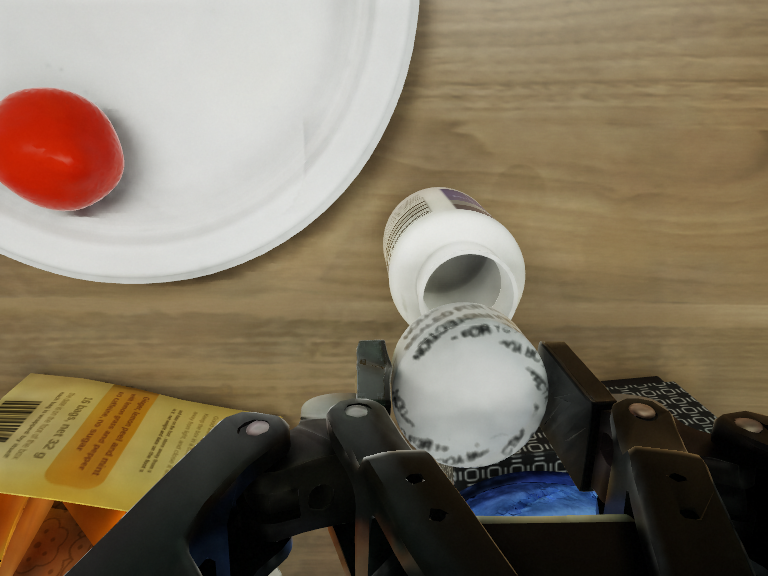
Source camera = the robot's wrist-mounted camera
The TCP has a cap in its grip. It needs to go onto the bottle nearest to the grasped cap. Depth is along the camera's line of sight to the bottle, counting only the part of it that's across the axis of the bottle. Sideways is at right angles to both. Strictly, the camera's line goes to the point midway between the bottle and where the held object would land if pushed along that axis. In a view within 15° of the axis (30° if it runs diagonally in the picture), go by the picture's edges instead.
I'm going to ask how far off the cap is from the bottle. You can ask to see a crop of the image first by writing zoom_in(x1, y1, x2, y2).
zoom_in(290, 180, 550, 440)
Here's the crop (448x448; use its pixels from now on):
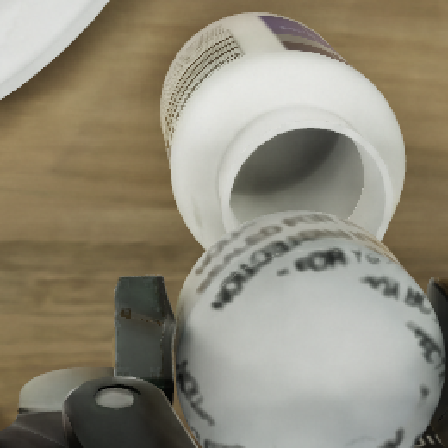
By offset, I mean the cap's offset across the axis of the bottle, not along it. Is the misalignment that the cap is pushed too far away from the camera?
Yes
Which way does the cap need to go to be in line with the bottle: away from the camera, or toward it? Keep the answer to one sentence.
It needs to go toward the camera.
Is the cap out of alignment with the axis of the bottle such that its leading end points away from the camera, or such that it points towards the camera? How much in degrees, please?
1 degree away
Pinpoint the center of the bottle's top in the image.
(307, 204)
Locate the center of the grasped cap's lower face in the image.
(294, 326)
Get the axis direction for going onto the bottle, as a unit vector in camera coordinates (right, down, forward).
[-0.04, -0.29, 0.96]
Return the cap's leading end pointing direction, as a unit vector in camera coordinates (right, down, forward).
[-0.06, -0.27, 0.96]
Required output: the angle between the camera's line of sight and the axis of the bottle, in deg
20
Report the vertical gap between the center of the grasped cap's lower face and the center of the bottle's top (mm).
29
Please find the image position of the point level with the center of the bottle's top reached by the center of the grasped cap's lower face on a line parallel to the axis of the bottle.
(268, 258)
